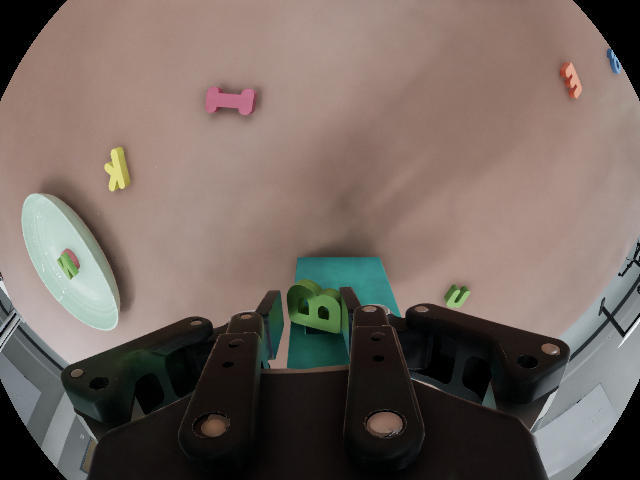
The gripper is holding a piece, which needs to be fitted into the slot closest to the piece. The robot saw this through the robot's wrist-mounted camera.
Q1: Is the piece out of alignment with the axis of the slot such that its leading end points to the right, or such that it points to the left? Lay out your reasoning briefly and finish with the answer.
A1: Leading end at (316, 324)
20 mm back along its center line: (316, 292)
If it were straight, that would be at (316, 298)
The difference has a component of 1.4 px to the left
At about 1.97 px/mm, that's 1.4 / 1.97 = 0.7 mm
Its tail end leans asin(0.7 / 20) = 2° that way, so its leading end points to the right
So: right

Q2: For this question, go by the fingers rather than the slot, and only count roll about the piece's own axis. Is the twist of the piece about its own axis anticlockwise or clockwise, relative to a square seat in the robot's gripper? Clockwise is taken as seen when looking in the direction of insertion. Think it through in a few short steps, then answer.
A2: Across its leading end, its midline runs from (293, 318) to (342, 330)
Square in the fingers, that would run from (289, 324) to (343, 323)
So it's rolled about 27° clockwise
So: clockwise

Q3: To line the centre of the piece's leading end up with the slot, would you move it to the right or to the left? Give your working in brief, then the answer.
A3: Leading end at (316, 324), slot at (333, 327)
Gap along the axis ≈ 3.7 mm
Pushed straight in, it lands at (316, 328)
Its miss has a component of 16.6 px to the left
Scale that way ≈ 1.78 px/mm
Offset = 16.6 / 1.78 = 9.3 mm
So: right

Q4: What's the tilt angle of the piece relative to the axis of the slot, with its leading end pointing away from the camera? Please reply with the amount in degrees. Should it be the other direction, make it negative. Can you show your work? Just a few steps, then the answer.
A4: Leading end at (316, 324)
20 mm back along its center line: (316, 292)
If it were straight, that would be at (316, 298)
The difference has a component of 6.9 px further from the camera
At about 1.36 px/mm, that's 6.9 / 1.36 = 5.1 mm
Its tail end leans asin(5.1 / 20) = 15° that way, so its leading end points nearer to the camera
So: -15

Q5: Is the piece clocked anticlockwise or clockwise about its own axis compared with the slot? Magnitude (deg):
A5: 25° clockwise

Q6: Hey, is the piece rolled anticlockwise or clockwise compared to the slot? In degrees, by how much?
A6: 25° clockwise
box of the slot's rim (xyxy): [304, 321, 362, 334]
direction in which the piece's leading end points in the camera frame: [0.01, 0.96, 0.27]
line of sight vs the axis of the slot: 39°
